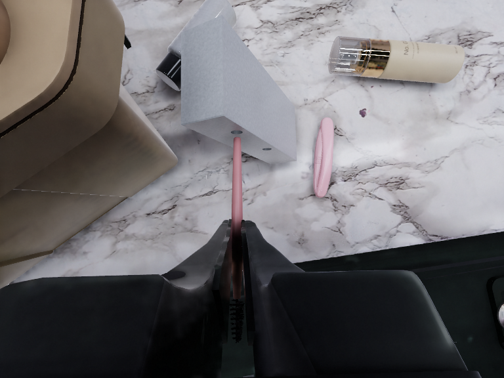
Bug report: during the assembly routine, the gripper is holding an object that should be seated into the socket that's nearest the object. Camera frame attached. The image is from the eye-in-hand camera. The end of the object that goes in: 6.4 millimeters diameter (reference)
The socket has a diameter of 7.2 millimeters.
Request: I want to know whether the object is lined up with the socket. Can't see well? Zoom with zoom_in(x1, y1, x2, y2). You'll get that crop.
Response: zoom_in(170, 90, 270, 190)
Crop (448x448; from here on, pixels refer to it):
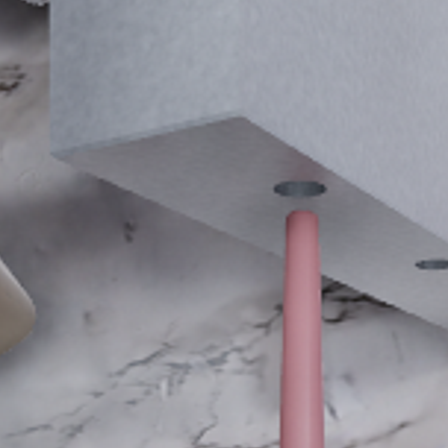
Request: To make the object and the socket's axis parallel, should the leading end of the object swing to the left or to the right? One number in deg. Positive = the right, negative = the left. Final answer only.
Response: -1
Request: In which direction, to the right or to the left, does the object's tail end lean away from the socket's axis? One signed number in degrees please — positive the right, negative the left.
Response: -1
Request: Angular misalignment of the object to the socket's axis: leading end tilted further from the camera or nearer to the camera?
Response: further
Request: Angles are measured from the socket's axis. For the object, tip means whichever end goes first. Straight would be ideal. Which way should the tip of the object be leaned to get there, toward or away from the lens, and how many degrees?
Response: Toward the lens, 5°
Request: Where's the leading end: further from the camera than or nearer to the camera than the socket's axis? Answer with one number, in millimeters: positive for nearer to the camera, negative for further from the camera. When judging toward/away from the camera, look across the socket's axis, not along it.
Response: -6.3
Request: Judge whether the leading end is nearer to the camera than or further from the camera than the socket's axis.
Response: further
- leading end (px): x=302, y=213
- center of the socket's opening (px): x=299, y=189
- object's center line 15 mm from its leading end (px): x=302, y=316
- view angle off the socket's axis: 72°
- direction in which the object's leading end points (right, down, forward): [-0.01, -0.98, 0.18]
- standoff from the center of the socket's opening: 1.5 mm
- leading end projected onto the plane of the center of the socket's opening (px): x=302, y=203
